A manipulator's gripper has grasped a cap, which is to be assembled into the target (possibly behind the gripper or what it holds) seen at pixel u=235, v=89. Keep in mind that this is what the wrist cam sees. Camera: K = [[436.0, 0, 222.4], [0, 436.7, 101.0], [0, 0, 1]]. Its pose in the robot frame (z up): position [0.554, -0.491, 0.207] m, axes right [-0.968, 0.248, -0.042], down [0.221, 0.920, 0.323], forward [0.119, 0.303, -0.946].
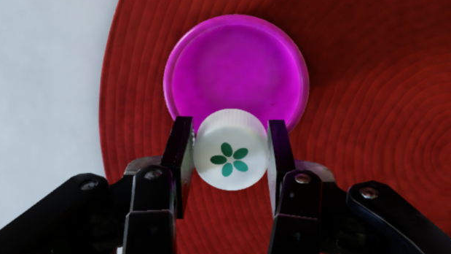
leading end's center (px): (231, 140)
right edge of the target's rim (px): (302, 93)
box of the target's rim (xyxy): [171, 23, 301, 149]
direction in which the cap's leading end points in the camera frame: [0.04, -0.40, 0.92]
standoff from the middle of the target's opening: 2 mm
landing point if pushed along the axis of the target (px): (231, 138)
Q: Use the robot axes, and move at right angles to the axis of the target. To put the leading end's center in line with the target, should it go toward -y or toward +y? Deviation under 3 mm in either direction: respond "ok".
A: -y
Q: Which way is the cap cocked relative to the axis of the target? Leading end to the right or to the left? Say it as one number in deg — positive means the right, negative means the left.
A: 0
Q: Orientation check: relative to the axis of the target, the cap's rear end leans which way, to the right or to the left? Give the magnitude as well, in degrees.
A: 0 degrees
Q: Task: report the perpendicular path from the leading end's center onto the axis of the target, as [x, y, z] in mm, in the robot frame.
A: [-6.7, -20.6, 0.0]
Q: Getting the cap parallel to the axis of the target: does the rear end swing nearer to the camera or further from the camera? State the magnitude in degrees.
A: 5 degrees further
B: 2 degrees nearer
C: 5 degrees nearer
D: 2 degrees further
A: C
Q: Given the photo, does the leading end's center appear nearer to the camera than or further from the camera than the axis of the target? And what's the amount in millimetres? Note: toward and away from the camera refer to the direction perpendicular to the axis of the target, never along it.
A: further, 22 mm
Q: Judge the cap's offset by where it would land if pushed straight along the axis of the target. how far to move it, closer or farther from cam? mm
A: closer, 22 mm
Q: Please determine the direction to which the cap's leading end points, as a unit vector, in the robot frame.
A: [-0.02, -0.08, -1.00]
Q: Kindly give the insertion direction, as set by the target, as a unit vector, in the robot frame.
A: [0.00, 0.00, -1.00]
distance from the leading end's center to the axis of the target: 22 mm
